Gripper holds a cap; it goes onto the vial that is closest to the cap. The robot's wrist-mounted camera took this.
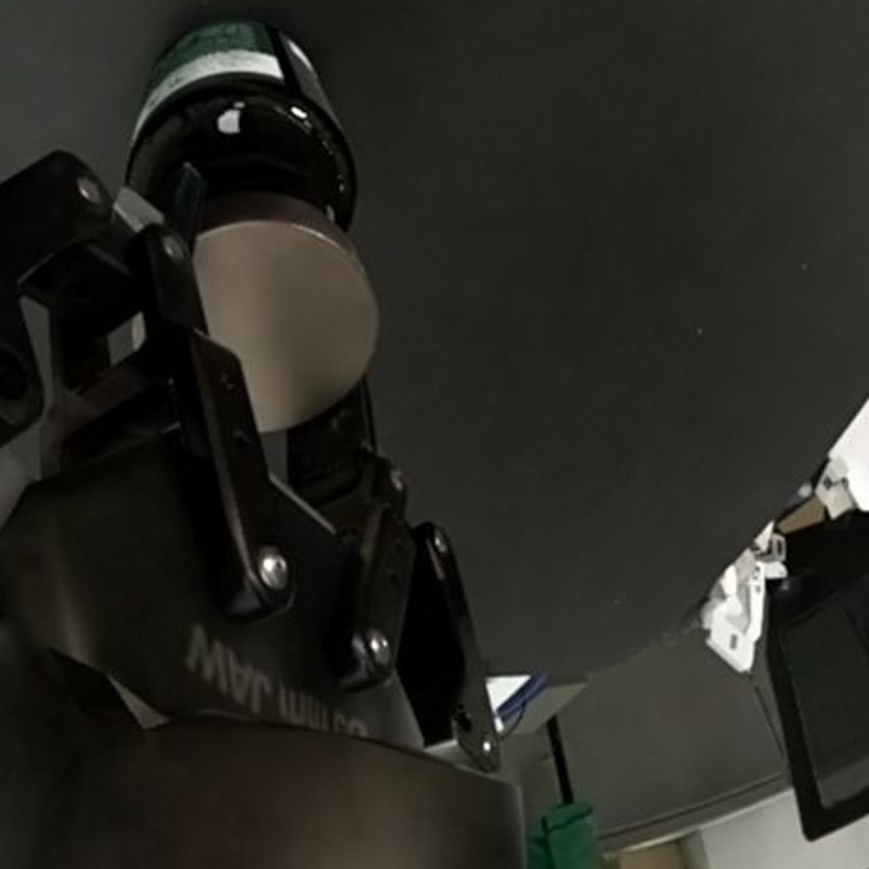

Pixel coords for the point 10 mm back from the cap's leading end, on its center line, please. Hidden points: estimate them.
[253, 318]

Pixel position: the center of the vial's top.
[246, 246]

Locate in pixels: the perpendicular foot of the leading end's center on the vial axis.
[247, 258]

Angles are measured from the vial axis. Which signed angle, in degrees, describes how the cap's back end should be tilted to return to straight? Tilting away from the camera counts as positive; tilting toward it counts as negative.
+5.3°

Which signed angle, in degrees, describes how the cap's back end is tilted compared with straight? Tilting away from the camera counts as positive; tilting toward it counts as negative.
-5.3°

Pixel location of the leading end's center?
[251, 297]

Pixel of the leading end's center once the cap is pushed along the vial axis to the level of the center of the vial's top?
[249, 285]

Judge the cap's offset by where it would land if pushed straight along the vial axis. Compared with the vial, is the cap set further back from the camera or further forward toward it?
Further back

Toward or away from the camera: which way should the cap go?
Toward the camera
